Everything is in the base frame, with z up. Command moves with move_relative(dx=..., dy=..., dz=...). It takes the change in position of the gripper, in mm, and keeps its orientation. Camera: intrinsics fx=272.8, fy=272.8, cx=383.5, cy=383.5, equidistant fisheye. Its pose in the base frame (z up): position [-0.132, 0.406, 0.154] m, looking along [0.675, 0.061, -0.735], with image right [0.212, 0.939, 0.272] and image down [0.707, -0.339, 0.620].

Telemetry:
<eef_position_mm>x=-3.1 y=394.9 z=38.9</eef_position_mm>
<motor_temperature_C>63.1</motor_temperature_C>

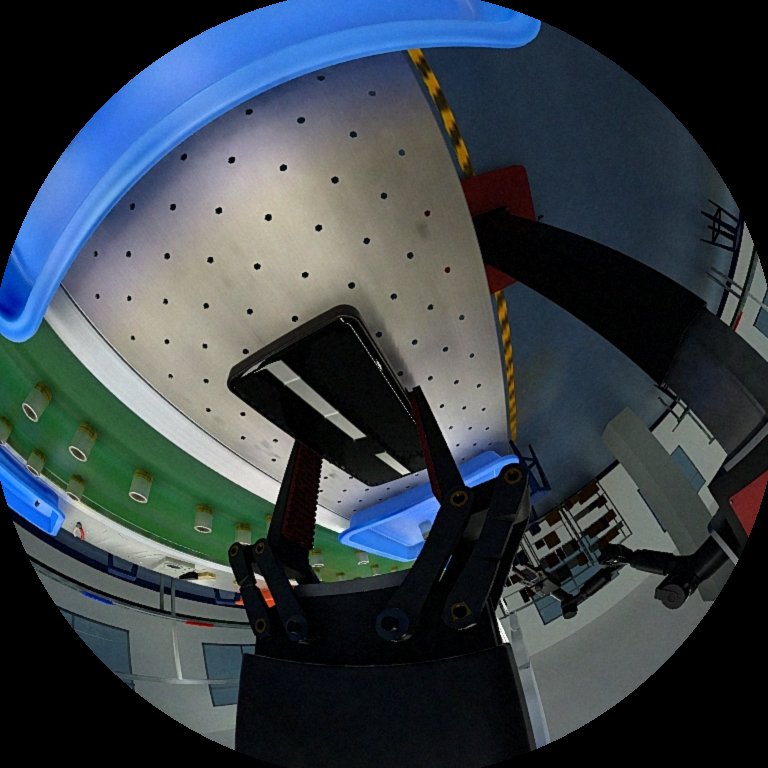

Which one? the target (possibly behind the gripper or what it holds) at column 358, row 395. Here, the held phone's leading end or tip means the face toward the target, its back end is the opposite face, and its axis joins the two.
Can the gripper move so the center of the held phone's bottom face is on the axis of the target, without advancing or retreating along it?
move_relative(dx=13.5, dy=2.1, dz=0.0)
